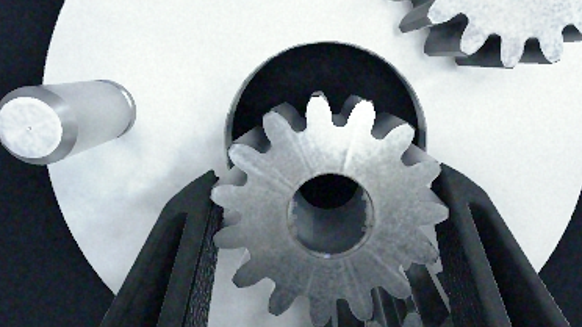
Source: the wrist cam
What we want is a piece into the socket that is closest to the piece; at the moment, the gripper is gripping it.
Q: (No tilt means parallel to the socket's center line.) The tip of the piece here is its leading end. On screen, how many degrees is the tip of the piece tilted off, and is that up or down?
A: 3.6°, down
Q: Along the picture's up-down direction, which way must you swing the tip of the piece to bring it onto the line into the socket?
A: Upward
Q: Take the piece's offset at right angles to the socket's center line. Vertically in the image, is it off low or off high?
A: Low
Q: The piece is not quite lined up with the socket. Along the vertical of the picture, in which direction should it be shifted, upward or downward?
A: Upward
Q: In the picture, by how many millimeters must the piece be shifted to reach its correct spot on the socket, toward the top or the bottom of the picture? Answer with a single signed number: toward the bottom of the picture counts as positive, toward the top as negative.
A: -7.5 mm
